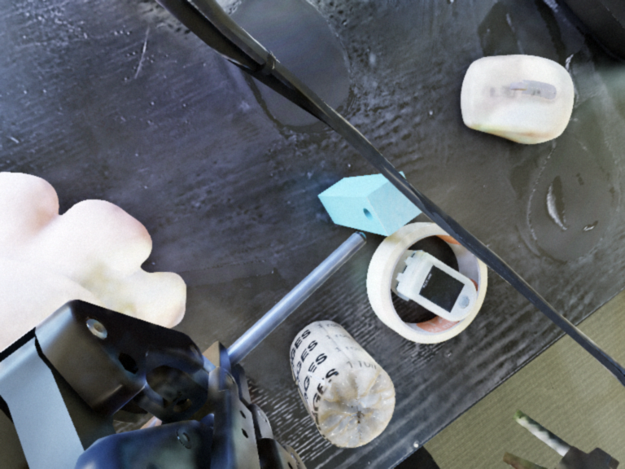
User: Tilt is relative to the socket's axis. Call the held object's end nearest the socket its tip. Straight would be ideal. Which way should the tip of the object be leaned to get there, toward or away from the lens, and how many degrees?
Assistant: Toward the lens, 6°
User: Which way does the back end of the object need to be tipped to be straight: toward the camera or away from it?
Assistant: The back end needs to be tipped away from the camera.
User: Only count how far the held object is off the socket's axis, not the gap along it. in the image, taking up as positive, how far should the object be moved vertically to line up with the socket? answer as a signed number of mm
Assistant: +7 mm
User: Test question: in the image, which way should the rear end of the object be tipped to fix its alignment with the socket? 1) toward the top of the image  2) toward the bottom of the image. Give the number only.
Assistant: 1
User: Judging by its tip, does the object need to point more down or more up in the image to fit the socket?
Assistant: down
